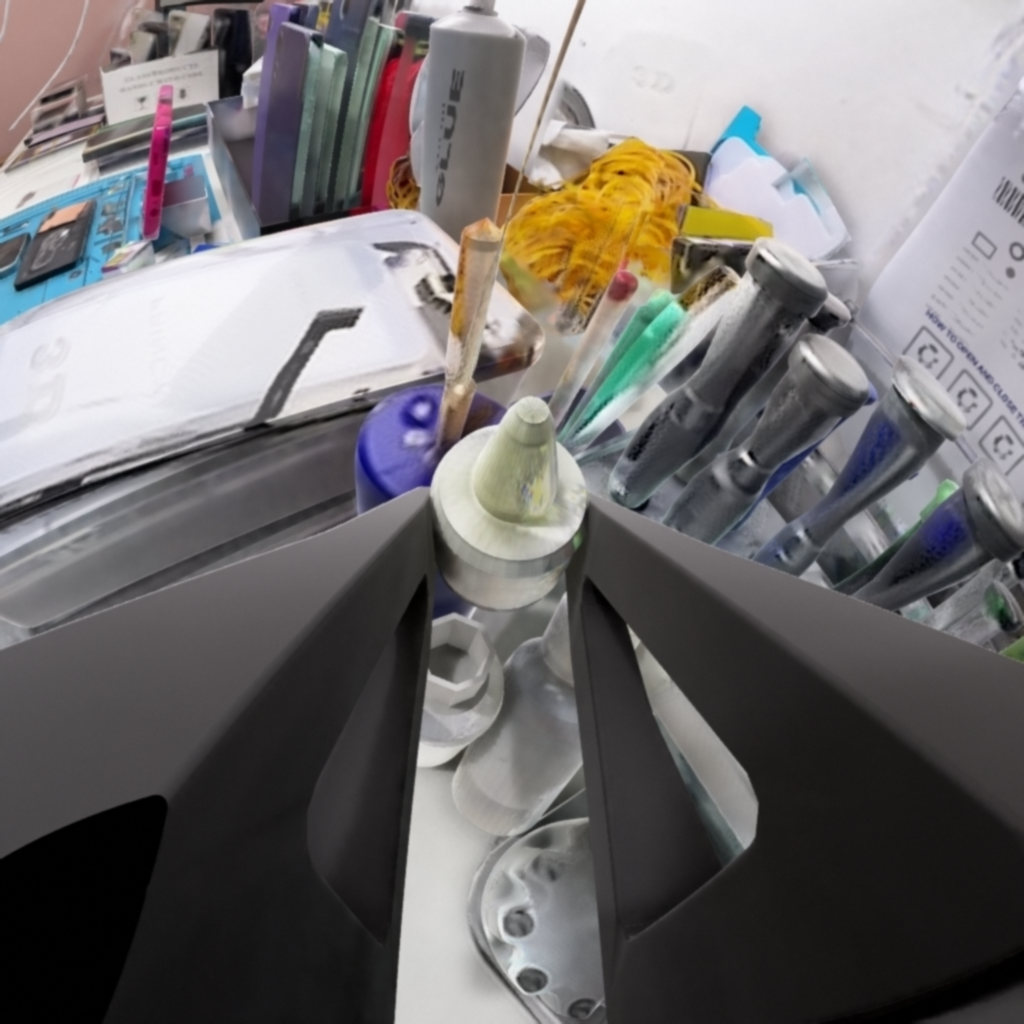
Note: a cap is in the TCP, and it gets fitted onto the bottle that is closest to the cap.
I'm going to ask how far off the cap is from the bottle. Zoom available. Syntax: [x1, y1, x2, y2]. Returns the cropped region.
[240, 320, 710, 790]
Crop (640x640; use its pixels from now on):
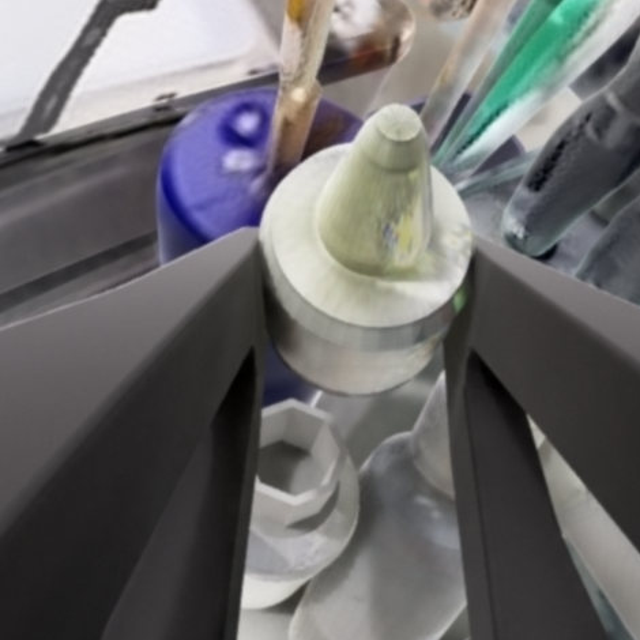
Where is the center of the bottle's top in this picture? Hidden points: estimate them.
(292, 451)
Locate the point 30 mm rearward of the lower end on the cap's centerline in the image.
(376, 180)
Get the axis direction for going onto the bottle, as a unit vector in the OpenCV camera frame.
[-0.21, 0.53, 0.82]
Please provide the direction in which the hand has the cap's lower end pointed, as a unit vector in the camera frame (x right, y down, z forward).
[-0.09, 0.44, 0.89]
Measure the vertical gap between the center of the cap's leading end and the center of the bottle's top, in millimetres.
33 mm
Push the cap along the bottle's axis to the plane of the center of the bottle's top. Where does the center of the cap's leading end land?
(314, 405)
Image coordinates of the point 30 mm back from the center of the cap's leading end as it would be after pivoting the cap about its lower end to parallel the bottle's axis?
(415, 154)
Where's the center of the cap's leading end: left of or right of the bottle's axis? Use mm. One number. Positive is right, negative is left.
0
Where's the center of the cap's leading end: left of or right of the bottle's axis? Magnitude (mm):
0 mm
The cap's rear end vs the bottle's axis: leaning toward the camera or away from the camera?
Toward
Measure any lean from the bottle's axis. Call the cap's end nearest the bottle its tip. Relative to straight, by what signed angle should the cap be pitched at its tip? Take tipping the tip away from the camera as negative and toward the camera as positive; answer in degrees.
+8°
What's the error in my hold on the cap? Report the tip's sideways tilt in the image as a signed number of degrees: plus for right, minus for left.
4°
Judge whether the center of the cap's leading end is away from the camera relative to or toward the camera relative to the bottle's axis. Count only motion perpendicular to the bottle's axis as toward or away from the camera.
Away
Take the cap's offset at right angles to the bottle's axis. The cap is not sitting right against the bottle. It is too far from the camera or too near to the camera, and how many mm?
Too far from the camera, by 9 mm.
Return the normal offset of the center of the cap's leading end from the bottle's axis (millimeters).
9 mm
